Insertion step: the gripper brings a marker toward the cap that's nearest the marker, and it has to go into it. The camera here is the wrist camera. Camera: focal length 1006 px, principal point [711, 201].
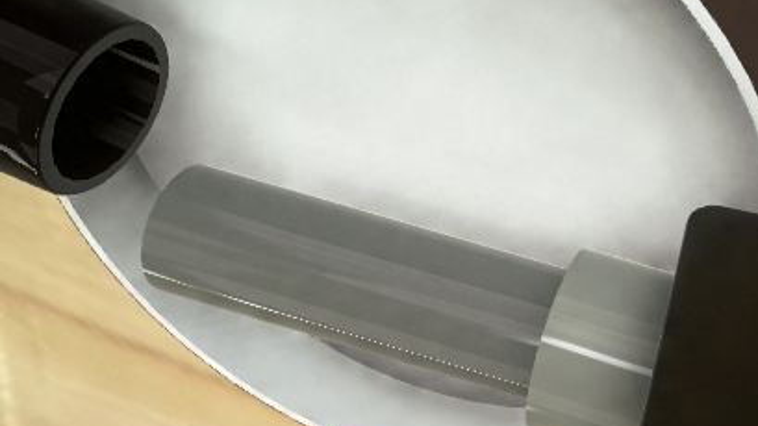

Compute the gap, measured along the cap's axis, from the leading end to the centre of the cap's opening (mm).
7.2
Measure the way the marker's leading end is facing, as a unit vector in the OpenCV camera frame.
[-0.96, -0.27, 0.06]
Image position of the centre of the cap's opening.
[109, 110]
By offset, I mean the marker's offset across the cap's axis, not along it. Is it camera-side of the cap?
No.
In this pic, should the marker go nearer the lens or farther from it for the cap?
Nearer
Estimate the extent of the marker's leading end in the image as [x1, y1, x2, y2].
[141, 164, 225, 289]
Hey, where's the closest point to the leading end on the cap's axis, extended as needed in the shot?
[209, 154]
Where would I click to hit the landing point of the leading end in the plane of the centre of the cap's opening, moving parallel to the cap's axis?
[87, 184]
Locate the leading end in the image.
[185, 227]
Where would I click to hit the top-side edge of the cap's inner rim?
[148, 42]
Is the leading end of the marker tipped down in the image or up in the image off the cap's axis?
Down
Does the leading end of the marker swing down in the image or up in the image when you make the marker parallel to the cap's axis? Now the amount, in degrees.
7.1° up
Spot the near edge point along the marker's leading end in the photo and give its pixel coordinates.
[149, 215]
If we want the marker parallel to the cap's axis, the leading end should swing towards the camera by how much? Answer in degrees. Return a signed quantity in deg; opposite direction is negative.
7.2
